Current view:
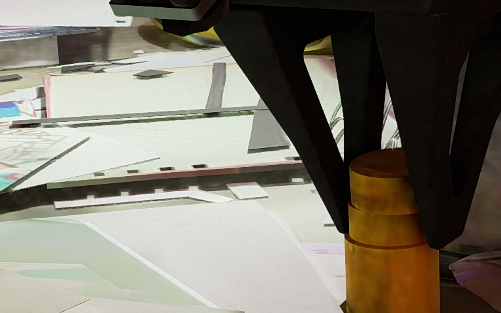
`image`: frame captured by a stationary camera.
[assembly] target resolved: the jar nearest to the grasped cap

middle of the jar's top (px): (390, 201)
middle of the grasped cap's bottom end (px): (400, 197)
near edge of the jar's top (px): (390, 213)
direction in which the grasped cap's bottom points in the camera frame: [0.09, 0.95, 0.30]
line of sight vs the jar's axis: 74 degrees
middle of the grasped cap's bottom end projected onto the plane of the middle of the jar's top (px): (400, 201)
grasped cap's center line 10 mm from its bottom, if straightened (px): (399, 164)

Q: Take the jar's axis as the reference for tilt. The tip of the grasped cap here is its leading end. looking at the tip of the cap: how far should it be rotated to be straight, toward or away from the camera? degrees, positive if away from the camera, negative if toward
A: -3°

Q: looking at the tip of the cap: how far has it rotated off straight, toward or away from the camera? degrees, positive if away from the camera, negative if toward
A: +3°

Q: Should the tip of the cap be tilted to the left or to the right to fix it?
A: The tip should be tilted to the left.

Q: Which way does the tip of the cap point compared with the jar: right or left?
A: Right

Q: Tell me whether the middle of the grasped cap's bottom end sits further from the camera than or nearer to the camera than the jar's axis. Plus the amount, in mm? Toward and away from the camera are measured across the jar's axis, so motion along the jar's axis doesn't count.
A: 0.9 mm nearer
